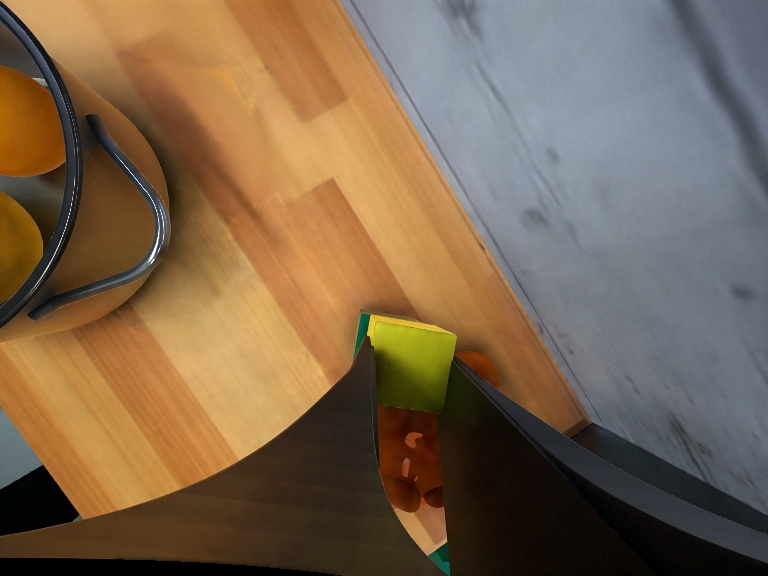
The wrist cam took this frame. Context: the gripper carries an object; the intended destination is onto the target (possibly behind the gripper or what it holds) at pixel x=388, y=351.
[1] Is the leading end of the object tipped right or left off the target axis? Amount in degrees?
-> 0°
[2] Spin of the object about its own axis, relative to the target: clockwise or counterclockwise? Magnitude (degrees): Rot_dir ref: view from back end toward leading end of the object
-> 1° clockwise
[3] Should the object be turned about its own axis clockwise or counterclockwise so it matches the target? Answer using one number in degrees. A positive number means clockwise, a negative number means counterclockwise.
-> -1
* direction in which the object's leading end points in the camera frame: [-0.10, 0.00, 0.99]
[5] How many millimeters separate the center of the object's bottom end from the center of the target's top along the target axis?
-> Can't tell exactly when looking along the axis: roughly 0 to 9 mm. A side view would settle it.
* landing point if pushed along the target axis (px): (397, 350)
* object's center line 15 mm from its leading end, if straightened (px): (403, 359)
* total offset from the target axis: 4.0 mm
